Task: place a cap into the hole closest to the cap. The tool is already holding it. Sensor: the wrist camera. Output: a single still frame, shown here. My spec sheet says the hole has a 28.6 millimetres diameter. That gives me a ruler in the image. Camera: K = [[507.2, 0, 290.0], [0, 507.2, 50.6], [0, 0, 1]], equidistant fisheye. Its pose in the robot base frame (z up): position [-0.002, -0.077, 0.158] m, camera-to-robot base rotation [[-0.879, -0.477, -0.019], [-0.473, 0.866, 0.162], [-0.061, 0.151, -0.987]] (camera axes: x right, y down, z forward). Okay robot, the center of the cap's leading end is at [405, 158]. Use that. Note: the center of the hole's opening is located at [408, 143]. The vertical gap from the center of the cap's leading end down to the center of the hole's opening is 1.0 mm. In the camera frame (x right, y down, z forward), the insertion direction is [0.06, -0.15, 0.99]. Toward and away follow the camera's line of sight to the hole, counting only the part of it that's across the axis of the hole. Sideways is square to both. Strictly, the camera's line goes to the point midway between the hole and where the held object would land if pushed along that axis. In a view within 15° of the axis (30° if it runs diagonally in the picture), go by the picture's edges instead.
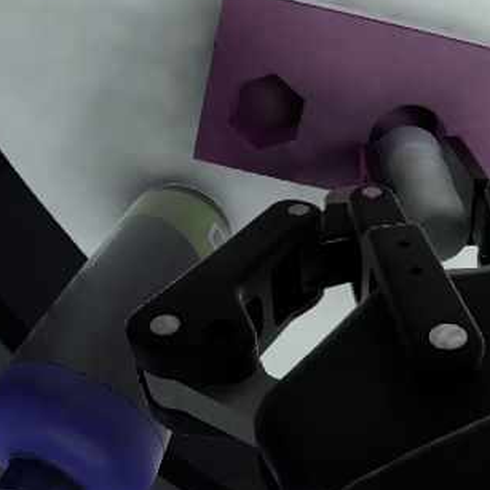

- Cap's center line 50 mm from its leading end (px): [437, 236]
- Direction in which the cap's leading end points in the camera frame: [0.03, -0.22, 0.97]
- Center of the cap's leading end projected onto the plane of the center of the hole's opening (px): [405, 157]

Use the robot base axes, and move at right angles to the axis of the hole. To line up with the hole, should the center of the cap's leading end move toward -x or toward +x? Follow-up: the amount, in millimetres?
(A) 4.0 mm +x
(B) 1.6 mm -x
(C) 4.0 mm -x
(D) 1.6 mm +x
D

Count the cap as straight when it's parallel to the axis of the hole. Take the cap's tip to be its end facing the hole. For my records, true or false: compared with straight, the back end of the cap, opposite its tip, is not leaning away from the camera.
False

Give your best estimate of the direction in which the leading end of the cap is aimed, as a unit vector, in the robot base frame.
[0.06, -0.05, -1.00]

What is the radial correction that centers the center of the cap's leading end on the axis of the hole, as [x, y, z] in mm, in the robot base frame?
[1.6, -5.0, 0.0]

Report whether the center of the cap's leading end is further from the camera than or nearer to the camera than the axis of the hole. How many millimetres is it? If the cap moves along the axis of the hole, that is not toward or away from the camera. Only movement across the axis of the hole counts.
Further, 4.2 mm

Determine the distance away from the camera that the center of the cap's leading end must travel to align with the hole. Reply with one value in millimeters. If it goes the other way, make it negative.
-4.2
